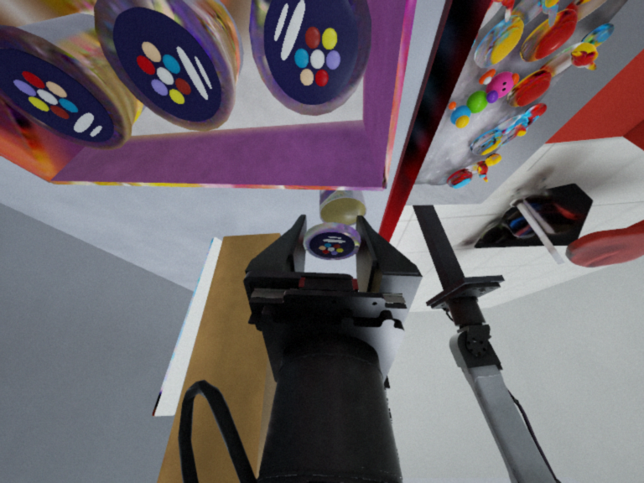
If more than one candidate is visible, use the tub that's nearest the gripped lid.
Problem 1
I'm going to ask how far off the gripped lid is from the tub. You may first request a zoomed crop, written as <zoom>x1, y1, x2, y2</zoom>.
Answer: <zoom>280, 180, 380, 280</zoom>
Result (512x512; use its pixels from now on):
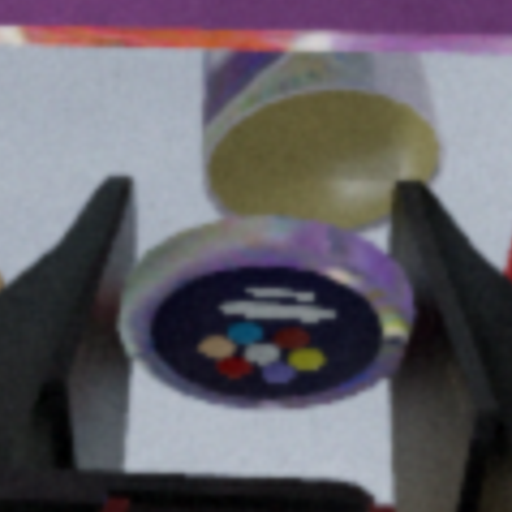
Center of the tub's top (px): (323, 173)
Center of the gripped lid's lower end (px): (266, 311)
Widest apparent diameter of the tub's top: 158 px
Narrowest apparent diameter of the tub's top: 99 px
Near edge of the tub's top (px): (320, 119)
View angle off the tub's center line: 51°
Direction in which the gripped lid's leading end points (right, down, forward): [0.05, -0.81, 0.58]

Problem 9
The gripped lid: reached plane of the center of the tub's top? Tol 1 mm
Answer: No
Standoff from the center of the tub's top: 29 mm
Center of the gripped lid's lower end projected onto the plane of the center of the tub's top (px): (256, 175)

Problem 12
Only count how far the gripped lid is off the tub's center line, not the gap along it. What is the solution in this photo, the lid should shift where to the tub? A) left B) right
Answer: B

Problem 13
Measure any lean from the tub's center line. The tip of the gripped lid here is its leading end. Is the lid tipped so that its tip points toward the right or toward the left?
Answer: Its tip points toward the right.

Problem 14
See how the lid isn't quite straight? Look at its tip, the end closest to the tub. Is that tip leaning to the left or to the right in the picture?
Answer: Right

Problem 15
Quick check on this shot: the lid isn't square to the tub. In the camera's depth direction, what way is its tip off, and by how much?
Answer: Away from the camera, 5°
